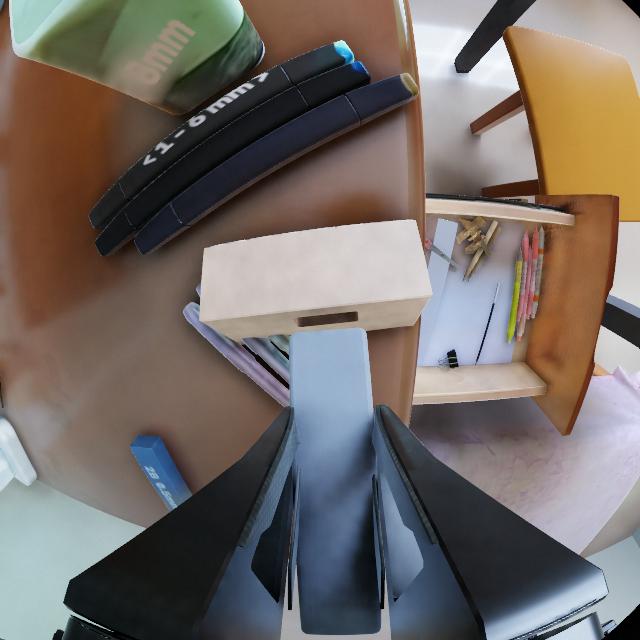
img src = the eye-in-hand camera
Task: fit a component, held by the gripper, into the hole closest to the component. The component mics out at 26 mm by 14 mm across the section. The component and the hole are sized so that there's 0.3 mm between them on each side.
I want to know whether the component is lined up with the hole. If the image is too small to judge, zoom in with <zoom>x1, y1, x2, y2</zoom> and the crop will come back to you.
<zoom>130, 160, 520, 550</zoom>
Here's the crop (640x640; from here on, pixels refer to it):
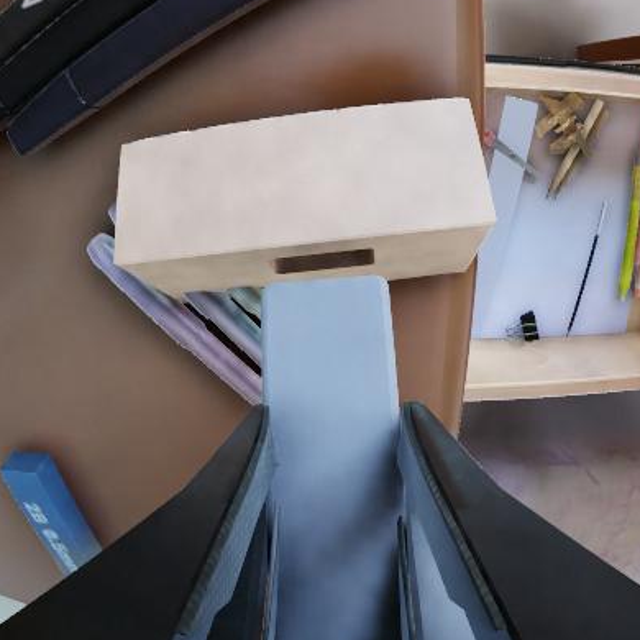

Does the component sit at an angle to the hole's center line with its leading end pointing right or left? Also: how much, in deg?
right, 2°

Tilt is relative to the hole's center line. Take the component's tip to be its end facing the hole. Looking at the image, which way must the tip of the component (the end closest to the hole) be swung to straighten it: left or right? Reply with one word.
left

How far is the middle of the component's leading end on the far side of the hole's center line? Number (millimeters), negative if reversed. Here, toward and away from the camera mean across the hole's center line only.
-18.9

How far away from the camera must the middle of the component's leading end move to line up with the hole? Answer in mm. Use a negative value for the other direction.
18.9

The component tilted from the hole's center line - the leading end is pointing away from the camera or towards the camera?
away

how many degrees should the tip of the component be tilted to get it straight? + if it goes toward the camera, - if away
+6°

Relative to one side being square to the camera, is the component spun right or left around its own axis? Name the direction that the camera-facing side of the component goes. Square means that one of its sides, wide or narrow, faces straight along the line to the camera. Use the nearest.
left
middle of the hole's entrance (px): [322, 262]
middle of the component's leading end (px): [325, 288]
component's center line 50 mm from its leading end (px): [337, 529]
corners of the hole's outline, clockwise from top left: [265, 259], [374, 247], [374, 264], [276, 274]
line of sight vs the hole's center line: 74°
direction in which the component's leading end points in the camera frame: [-0.04, -0.92, 0.38]
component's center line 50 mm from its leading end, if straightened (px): [344, 524]
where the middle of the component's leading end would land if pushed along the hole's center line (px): [321, 237]
